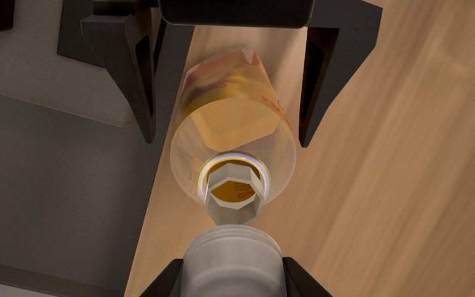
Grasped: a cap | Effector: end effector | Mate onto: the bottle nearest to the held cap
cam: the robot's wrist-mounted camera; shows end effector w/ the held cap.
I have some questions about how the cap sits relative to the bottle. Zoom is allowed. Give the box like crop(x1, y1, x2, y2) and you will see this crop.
crop(140, 107, 330, 297)
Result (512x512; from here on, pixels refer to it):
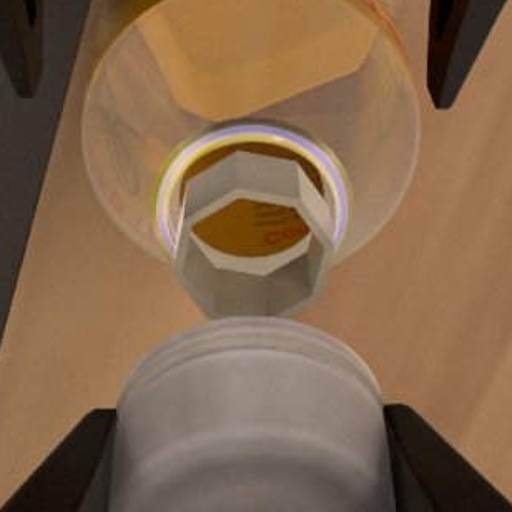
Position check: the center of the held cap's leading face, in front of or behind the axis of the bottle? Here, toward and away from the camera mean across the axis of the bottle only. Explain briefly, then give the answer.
Leading end at (250, 421), bottle at (253, 260)
Gap along the axis ≈ 37.4 mm
Pushed straight on, it lands at (247, 247)
Its miss has a component of 13.6 px toward the viewer
Scale that way ≈ 5.99 px/mm
Offset = 13.6 / 5.99 = 2.3 mm
Answer: in front
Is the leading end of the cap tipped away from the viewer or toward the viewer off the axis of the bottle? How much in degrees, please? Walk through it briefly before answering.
If it were straight, the cap would be seen about 40° from end-on
It's seen about 45° from end-on
Its tail end leans 45 - 40 = 5° away from the viewer, so its leading end points toward the viewer
Answer: 5 degrees toward
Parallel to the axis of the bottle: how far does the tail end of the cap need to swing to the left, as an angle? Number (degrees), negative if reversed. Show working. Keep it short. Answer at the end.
Leading end at (250, 421)
10 mm back along its center line: (251, 494)
If it were straight, that would be at (250, 488)
The difference has a component of 0.9 px to the right
At about 9.81 px/mm, that's 0.9 / 9.81 = 0.1 mm
Its tail end leans asin(0.1 / 10) = 1° that way, so its leading end points to the left
Answer: 1
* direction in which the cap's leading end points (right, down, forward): [-0.03, -0.48, 0.88]
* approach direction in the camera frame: [-0.02, -0.39, 0.92]
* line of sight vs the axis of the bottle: 31 degrees
